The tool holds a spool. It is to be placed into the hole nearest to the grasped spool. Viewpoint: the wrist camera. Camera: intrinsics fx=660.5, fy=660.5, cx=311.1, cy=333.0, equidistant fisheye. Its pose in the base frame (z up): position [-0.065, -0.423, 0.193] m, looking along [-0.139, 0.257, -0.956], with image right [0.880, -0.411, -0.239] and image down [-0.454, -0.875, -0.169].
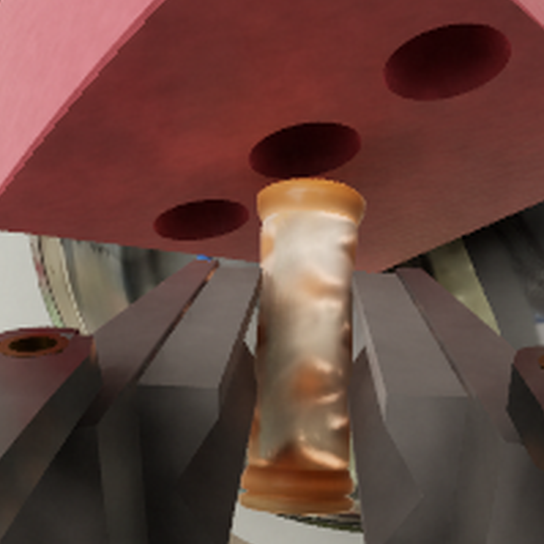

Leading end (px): (311, 197)
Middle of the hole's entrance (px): (305, 152)
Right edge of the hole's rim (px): (361, 141)
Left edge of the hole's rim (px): (249, 164)
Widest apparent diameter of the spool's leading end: 107 px
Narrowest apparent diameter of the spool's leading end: 37 px
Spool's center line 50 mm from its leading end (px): (298, 478)
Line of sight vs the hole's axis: 62°
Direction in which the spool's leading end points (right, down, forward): [0.05, -0.99, 0.15]
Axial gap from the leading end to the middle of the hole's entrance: 6 mm
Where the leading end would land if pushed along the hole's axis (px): (305, 168)
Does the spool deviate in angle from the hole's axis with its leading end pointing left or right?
Right
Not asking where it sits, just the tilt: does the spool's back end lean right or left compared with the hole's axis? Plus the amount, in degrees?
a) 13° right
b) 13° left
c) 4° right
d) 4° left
b
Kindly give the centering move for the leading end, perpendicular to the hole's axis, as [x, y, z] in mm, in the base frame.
[1.5, -0.4, 6.3]
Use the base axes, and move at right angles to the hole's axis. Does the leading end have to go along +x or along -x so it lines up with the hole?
+x
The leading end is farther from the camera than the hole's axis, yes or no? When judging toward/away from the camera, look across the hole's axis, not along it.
Yes
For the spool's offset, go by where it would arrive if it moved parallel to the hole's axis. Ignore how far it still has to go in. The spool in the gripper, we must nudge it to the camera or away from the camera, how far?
To the camera, 6 mm.
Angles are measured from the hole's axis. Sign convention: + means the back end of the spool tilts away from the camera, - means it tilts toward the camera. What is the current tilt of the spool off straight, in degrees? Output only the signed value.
+3
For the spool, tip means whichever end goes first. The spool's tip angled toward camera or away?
toward
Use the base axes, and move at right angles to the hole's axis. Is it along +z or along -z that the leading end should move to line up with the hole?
+z
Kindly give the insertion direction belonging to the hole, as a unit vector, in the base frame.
[0.25, 0.97, 0.00]
